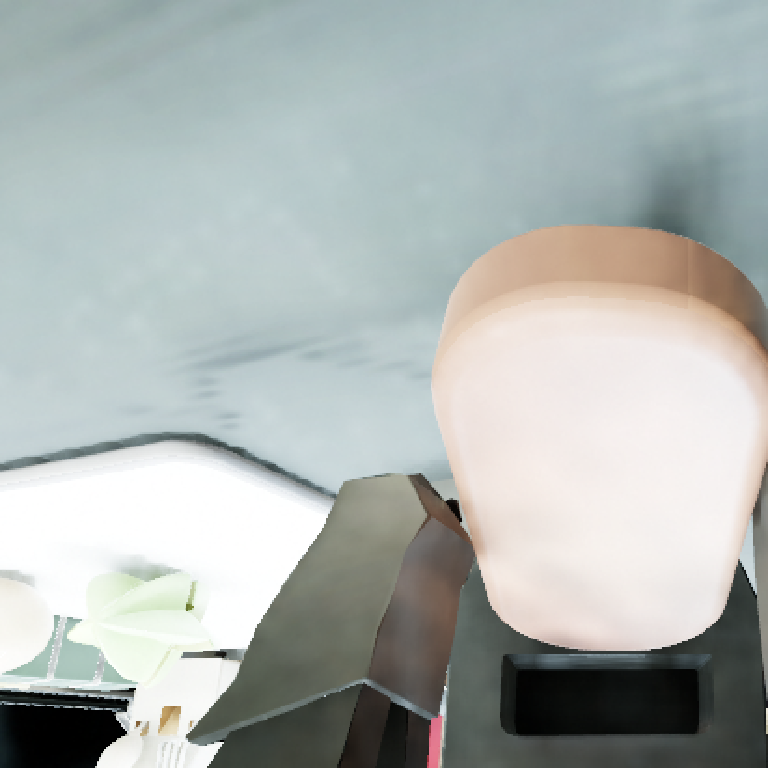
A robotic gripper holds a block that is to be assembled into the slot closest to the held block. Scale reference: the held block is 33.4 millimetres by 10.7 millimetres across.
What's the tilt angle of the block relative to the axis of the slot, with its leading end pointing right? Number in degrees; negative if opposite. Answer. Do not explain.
0
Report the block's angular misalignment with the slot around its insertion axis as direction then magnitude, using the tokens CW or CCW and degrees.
CW 2
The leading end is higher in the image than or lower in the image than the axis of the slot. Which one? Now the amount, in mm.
Higher, 9.9 mm
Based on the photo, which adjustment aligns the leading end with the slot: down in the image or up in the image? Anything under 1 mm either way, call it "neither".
Down
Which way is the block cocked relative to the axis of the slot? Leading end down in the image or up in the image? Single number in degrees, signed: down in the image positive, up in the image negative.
16
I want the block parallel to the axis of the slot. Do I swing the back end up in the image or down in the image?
Down
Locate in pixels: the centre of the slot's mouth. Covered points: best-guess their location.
x=608, y=694
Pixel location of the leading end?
x=609, y=623
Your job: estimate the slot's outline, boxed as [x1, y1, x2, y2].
[498, 654, 714, 736]
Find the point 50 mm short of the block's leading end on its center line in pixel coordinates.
x=609, y=405
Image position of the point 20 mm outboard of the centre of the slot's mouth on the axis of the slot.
x=608, y=681
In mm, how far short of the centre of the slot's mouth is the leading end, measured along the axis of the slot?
Can't tell exactly from nearly end-on: roughly 6 to 20 mm. A side view would help.
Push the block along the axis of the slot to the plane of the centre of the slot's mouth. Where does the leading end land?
x=609, y=636
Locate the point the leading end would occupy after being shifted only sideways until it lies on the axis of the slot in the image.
x=608, y=687
